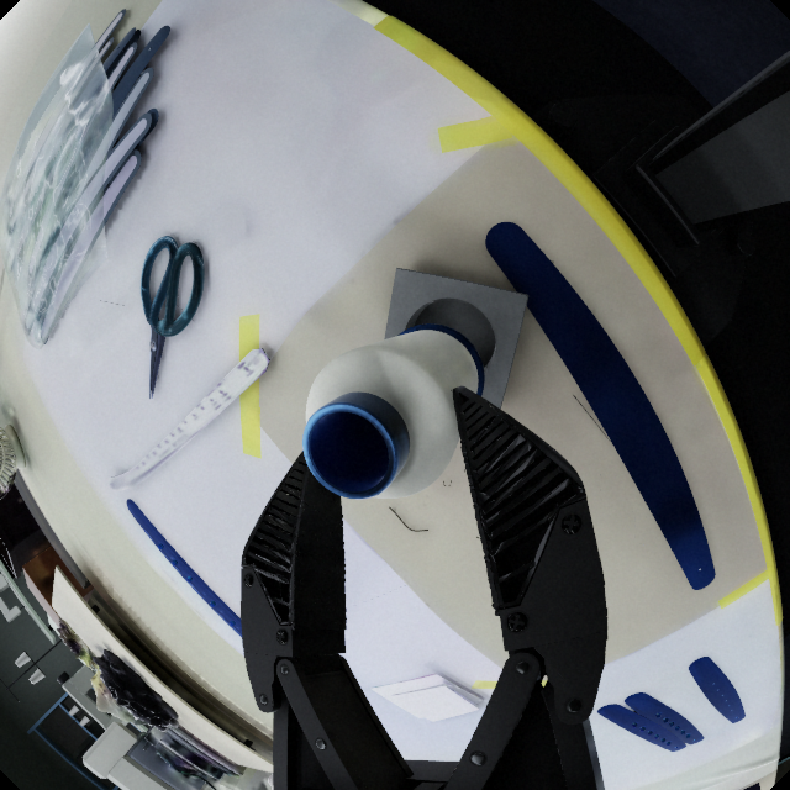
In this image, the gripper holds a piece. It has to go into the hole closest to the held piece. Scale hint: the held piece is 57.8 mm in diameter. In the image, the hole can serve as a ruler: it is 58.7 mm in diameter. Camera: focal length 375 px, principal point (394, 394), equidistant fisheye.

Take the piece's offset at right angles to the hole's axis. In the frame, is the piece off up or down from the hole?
down

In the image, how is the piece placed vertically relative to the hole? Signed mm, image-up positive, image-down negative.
-12 mm

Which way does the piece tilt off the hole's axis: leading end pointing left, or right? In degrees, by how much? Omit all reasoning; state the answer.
Right, 2°

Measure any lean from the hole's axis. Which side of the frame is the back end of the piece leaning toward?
Left

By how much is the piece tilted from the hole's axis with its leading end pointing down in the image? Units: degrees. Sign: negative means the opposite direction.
3

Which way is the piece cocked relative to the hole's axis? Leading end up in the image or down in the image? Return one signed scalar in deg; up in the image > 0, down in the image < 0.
-3

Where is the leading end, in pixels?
(431, 376)

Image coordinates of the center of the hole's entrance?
(448, 345)

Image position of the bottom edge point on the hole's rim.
(447, 390)

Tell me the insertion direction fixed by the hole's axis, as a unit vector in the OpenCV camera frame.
[0.26, -0.28, 0.92]

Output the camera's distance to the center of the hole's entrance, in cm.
23.5 cm

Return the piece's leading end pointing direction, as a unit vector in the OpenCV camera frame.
[0.30, -0.23, 0.93]

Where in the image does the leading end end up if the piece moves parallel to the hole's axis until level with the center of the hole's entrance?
(440, 363)
